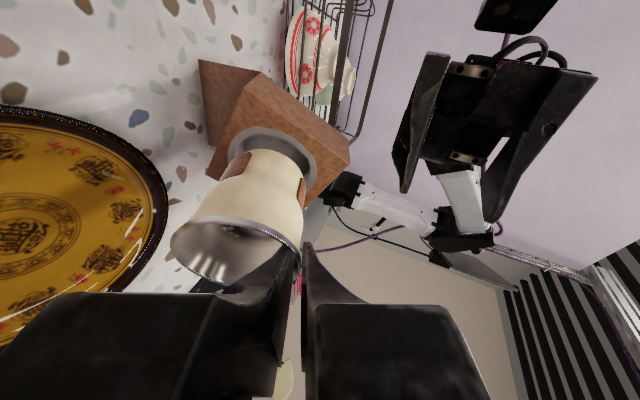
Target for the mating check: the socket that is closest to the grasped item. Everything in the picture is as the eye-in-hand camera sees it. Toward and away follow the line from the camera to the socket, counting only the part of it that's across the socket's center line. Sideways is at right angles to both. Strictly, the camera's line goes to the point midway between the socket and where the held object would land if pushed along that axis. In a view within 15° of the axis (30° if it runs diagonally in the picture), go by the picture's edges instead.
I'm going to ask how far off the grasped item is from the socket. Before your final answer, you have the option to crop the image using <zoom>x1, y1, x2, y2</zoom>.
<zoom>190, 90, 410, 310</zoom>
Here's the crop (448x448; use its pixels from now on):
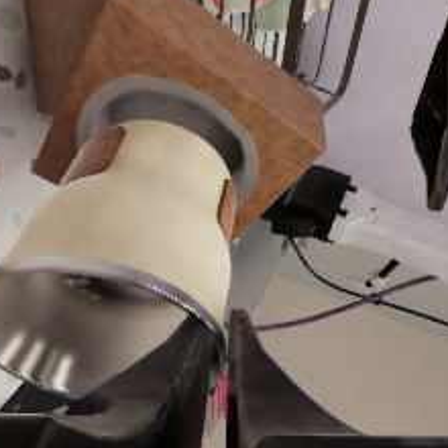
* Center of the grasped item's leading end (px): (161, 182)
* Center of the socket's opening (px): (168, 160)
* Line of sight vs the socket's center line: 37°
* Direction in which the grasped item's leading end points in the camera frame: [0.05, -0.68, 0.73]
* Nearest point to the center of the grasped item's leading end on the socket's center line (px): (162, 175)
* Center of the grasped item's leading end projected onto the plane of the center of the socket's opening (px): (167, 167)
